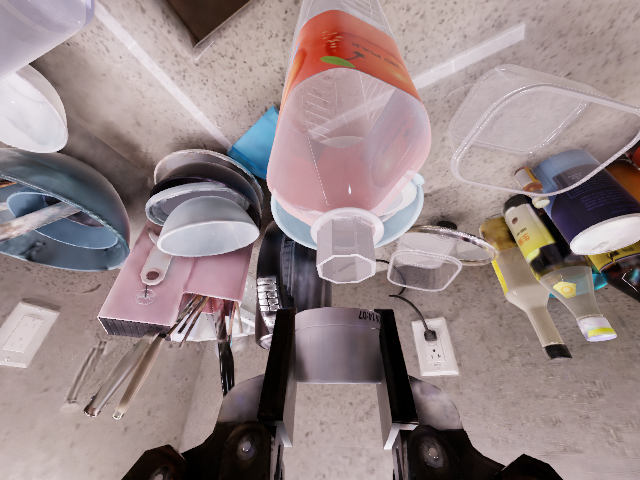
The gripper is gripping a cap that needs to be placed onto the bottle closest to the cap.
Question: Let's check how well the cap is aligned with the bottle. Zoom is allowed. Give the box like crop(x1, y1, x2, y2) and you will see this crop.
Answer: crop(240, 190, 430, 380)
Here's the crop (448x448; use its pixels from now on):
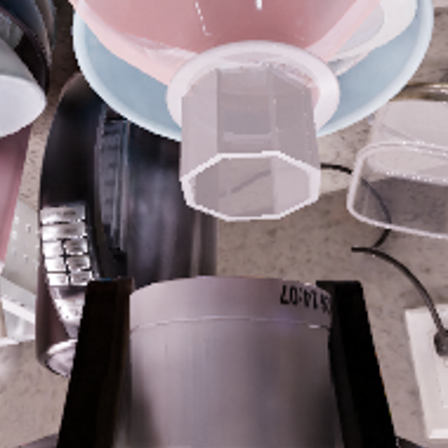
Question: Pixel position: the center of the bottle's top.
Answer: (250, 189)
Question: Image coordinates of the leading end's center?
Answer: (229, 298)
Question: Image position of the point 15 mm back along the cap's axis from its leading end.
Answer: (232, 403)
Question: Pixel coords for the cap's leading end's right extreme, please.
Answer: (331, 297)
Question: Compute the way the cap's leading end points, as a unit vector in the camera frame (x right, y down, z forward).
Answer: [0.01, -0.88, 0.47]
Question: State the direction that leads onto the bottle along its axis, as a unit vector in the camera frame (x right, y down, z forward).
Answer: [0.01, -0.81, 0.59]
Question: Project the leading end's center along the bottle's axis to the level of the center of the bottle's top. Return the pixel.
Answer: (226, 189)
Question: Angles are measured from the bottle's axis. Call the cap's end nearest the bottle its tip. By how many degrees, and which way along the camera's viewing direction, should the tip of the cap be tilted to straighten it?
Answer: 8° away from the camera
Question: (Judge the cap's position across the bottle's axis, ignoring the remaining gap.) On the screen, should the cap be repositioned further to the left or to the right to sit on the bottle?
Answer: It should be repositioned further to the right.
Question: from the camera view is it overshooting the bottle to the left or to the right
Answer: to the left
